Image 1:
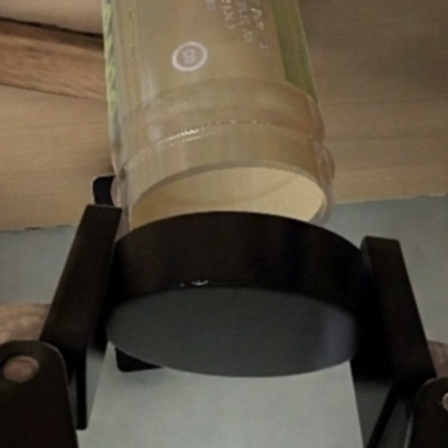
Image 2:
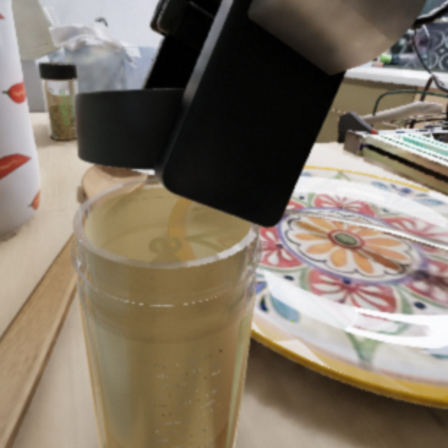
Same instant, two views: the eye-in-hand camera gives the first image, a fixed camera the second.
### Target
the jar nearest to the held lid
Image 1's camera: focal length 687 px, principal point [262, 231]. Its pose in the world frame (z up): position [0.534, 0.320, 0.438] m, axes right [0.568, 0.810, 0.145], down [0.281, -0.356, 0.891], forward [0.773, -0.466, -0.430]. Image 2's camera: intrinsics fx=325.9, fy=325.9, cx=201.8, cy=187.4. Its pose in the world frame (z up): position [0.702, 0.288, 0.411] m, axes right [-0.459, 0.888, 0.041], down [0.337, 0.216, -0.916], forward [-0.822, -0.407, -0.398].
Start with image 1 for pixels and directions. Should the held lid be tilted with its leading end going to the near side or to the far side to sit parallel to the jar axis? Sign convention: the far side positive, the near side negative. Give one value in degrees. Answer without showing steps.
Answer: -3
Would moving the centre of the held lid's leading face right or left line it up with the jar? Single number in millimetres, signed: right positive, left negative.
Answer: 0
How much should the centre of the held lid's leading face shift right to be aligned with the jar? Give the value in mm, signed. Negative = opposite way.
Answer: 0
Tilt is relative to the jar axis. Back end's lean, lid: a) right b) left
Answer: b
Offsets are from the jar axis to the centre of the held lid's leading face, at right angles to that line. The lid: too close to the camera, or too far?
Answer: Too close
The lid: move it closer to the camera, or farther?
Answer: Farther
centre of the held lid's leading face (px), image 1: [239, 275]
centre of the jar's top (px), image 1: [229, 219]
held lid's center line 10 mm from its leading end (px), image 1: [236, 324]
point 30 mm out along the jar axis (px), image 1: [248, 358]
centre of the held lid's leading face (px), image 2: [190, 152]
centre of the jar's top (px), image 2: [169, 211]
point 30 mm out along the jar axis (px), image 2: [169, 87]
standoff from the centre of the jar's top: 15 mm
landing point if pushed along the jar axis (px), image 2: [189, 208]
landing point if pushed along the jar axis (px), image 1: [229, 207]
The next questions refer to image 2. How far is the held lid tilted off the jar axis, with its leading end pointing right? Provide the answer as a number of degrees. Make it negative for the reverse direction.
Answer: 2
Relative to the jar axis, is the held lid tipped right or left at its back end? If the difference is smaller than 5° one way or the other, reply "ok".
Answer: ok
